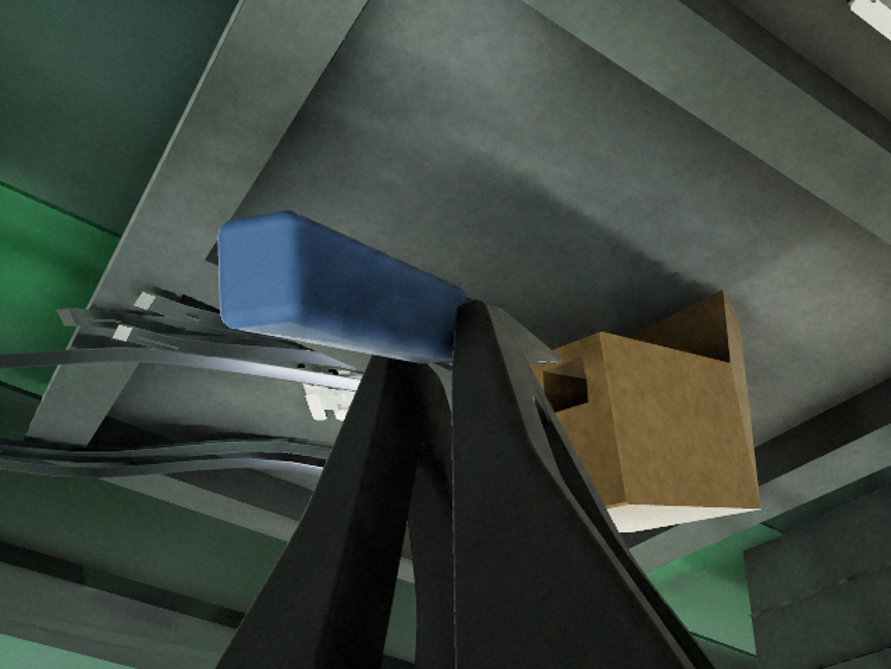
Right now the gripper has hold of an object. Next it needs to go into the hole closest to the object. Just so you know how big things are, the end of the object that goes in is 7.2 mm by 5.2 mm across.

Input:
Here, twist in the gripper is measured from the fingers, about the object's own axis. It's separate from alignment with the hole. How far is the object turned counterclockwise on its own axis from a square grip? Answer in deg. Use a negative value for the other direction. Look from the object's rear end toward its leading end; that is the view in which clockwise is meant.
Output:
-16
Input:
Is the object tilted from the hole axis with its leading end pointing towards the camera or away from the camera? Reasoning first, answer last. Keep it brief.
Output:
If it were straight, the object would be seen about 42° from end-on
It's seen about 14° from end-on
Its rear end leans 42 - 14 = 28° towards the camera, so its leading end points away from the camera
Final answer: Away
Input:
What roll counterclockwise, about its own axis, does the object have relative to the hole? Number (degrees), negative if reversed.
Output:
-8
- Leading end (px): (552, 360)
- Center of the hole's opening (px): (565, 386)
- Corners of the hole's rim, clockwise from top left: (541, 371), (583, 356), (590, 401), (547, 415)
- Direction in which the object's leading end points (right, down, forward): [0.35, 0.10, 0.93]
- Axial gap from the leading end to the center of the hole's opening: 5.9 mm
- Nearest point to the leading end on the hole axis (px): (546, 383)
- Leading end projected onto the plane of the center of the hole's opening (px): (571, 364)
